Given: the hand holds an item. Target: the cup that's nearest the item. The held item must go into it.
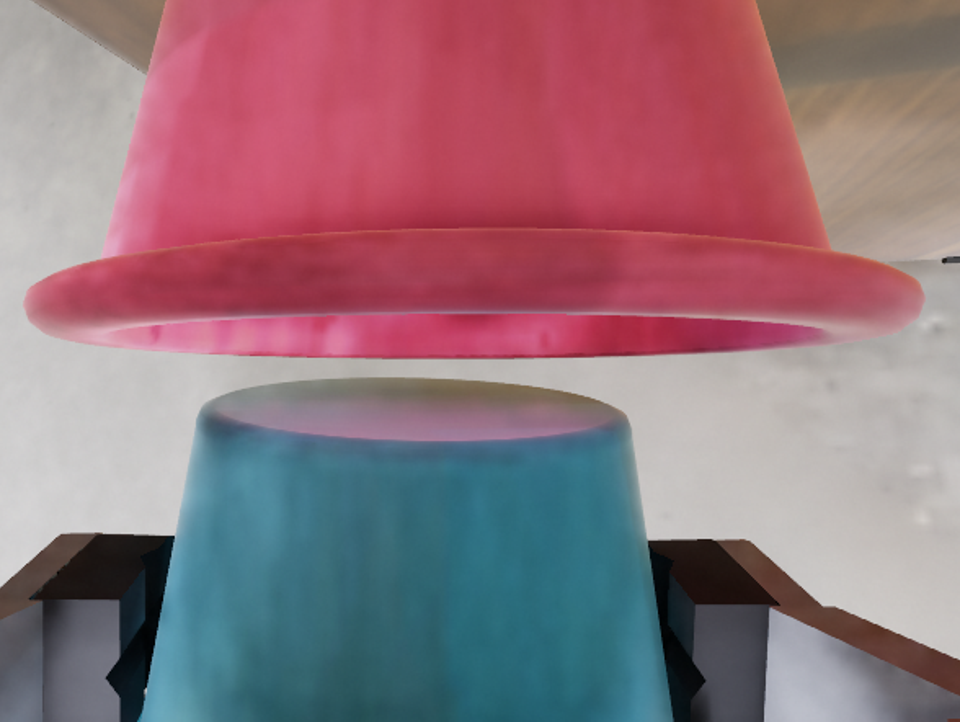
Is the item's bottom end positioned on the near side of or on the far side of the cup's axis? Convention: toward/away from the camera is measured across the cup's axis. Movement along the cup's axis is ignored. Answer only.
far side
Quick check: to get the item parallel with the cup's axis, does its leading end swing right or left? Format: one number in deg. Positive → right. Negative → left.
-1
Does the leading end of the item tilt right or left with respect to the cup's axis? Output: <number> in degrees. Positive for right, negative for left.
1
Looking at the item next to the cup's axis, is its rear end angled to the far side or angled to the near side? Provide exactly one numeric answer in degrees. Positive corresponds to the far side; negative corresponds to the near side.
6
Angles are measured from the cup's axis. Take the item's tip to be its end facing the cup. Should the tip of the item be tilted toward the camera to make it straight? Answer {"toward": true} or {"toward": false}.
{"toward": false}
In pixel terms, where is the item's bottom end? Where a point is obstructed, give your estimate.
[414, 399]
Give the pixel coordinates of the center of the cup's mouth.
[452, 347]
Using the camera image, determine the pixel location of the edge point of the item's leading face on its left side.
[211, 394]
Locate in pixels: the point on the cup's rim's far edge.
[445, 357]
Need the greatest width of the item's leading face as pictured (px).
432
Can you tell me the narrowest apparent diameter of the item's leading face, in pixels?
68
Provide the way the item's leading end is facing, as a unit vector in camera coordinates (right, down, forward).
[0.02, -1.00, 0.10]
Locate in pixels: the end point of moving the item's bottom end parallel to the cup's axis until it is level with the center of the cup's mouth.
[414, 356]
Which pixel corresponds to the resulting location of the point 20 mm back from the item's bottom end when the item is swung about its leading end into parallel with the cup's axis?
[414, 555]
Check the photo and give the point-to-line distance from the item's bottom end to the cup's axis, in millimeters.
27
